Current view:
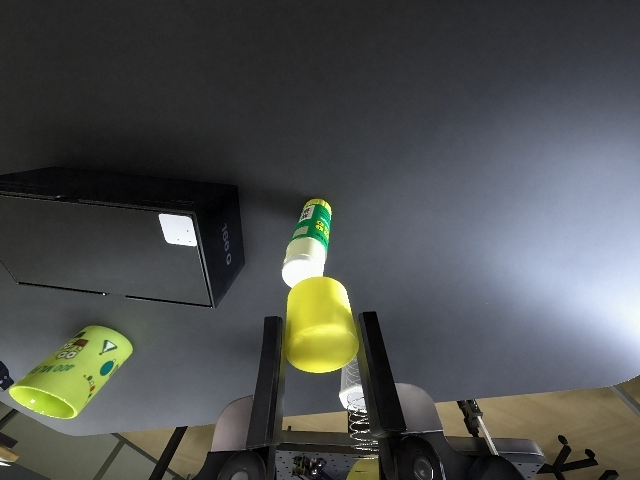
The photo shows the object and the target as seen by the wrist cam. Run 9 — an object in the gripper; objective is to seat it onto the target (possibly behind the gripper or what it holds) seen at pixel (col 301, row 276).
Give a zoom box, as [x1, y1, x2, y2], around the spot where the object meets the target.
[210, 200, 400, 390]
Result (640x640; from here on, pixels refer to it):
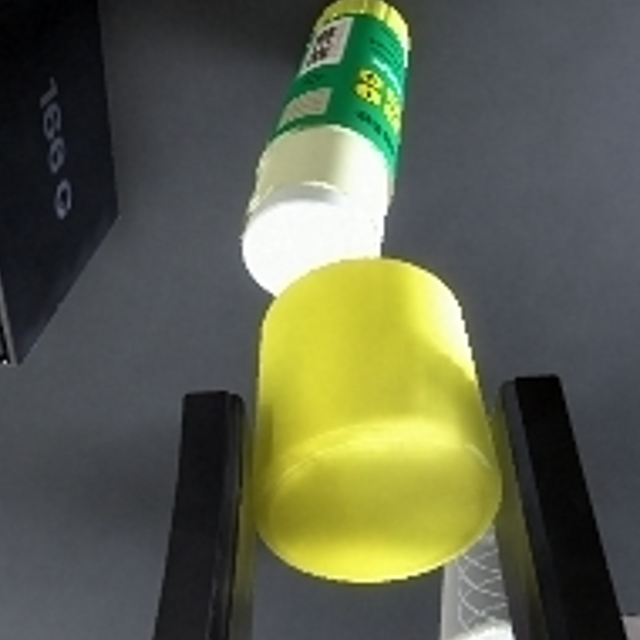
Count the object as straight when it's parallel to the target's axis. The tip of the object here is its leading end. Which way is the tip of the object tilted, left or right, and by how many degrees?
Left, 9 degrees
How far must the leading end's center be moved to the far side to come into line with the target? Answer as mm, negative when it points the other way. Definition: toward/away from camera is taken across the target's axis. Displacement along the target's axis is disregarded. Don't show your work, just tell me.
6
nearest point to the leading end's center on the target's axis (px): [282, 350]
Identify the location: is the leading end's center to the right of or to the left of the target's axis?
right
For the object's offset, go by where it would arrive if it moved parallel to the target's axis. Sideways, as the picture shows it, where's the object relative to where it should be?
Too far right
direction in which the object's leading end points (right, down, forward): [-0.07, -0.49, 0.87]
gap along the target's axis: 24 mm
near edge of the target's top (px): [315, 201]
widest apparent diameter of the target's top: 134 px
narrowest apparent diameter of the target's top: 104 px
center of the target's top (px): [306, 256]
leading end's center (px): [362, 335]
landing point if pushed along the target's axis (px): [374, 241]
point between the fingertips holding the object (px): [371, 416]
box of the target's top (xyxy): [240, 200, 373, 307]
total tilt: 9°
